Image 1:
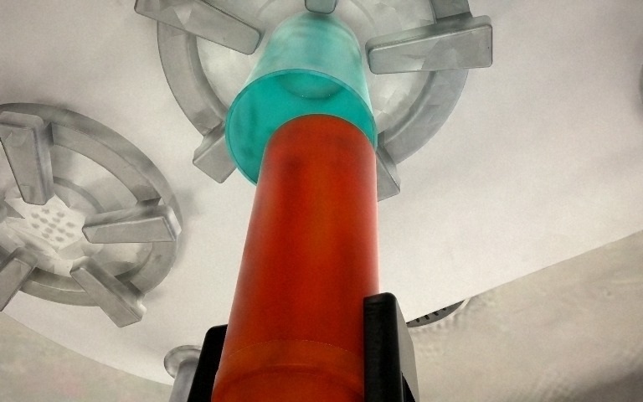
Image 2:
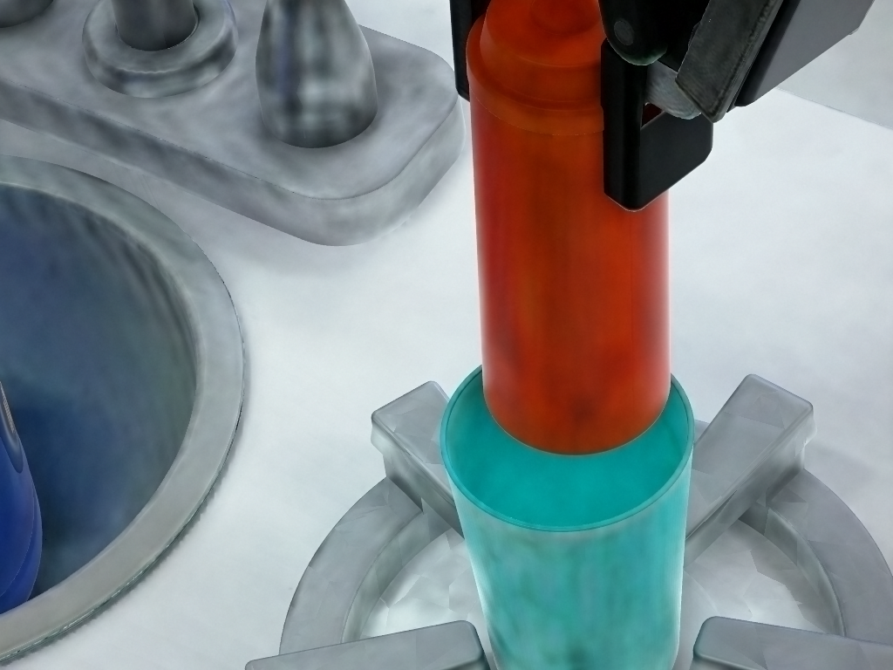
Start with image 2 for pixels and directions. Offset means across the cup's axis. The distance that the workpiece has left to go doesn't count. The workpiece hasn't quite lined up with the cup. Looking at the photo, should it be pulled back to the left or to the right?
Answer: It should be pulled back to the left.
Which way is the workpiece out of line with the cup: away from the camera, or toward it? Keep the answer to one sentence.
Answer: It is out of line away from the camera.
